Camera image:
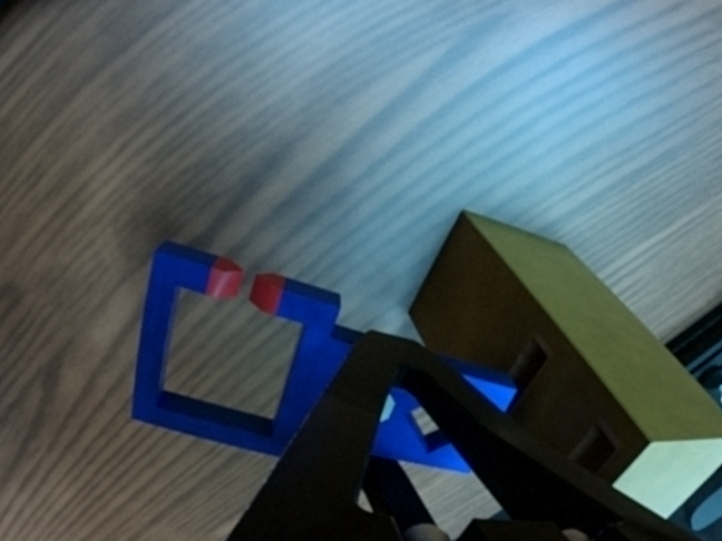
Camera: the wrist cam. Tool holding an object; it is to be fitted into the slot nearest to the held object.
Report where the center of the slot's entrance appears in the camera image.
x=512, y=388

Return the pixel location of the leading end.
x=489, y=425

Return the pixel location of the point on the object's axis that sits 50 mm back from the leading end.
x=295, y=377

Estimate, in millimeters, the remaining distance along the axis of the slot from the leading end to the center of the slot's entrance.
7.1 mm

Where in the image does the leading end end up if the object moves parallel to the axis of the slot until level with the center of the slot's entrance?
x=510, y=426

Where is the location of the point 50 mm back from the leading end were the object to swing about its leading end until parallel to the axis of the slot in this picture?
x=299, y=417

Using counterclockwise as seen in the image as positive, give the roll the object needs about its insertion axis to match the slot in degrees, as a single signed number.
-7.8

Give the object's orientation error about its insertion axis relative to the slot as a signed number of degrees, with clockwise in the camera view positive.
-7.8°

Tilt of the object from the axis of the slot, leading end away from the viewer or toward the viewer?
Toward

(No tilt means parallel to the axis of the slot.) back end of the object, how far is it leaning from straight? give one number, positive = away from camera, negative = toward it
+11.5°

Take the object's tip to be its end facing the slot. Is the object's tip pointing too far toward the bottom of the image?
Yes

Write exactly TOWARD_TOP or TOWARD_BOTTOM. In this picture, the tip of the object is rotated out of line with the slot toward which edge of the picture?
TOWARD_BOTTOM

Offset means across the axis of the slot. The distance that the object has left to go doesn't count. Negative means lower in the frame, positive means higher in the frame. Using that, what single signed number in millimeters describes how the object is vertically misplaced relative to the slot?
-10.1 mm

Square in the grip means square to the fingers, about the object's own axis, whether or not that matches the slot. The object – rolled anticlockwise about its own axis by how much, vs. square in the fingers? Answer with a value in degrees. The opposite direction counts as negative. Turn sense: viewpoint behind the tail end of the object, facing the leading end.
7.2
